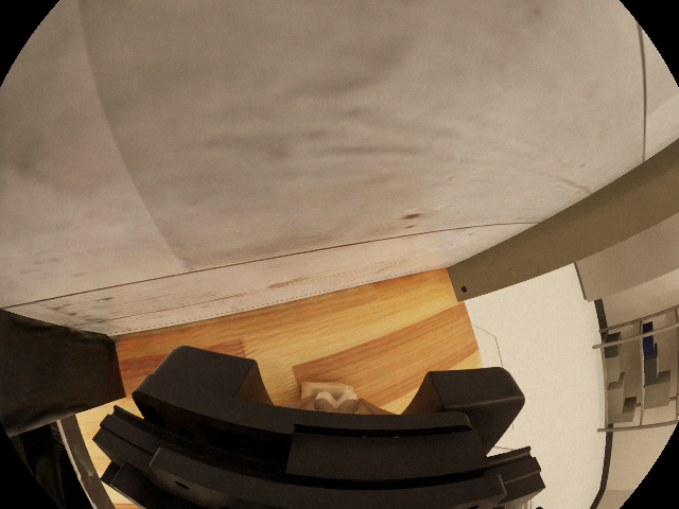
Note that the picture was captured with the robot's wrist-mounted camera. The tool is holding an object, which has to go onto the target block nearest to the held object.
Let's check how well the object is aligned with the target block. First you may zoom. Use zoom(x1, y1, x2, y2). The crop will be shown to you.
zoom(290, 360, 400, 470)
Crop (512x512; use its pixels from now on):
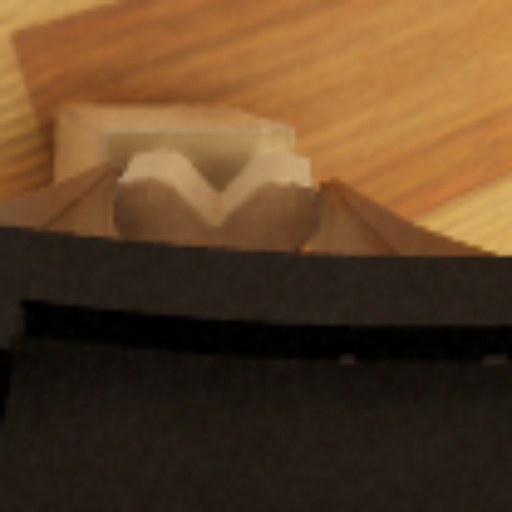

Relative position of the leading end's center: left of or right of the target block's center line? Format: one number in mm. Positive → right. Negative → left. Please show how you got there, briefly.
Leading end at [217, 235], target block at [200, 226]
Gap along the axis ≈ 7.3 mm
Pushed straight on, it lands at [199, 224]
Its miss has a component of 0.8 px left
Scale that way ≈ 6.48 px/mm
Offset = 0.8 / 6.48 = 0.1 mm
Final answer: -0.1

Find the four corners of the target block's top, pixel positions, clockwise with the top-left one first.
[103, 129], [296, 125], [292, 312], [100, 327]

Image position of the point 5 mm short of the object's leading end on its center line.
[216, 242]

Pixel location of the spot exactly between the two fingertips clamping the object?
[211, 196]

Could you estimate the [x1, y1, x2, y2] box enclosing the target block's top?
[100, 125, 296, 327]

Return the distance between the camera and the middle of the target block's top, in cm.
18.7 cm

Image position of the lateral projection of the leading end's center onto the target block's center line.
[218, 236]
